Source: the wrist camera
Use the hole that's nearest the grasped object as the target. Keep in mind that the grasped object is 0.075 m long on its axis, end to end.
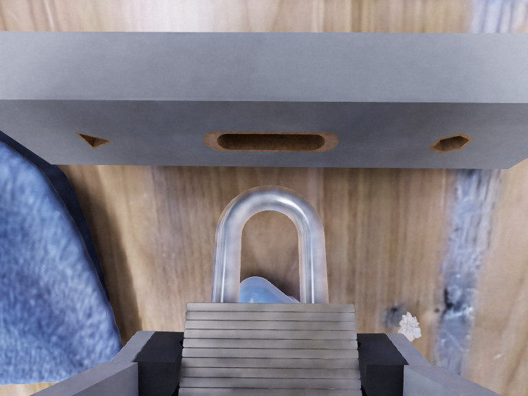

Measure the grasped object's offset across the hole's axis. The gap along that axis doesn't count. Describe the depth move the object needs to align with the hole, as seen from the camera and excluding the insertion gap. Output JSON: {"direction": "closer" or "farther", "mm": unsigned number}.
{"direction": "closer", "mm": 2.9}
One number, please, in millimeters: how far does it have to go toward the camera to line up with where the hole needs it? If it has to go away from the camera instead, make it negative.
+2.9 mm
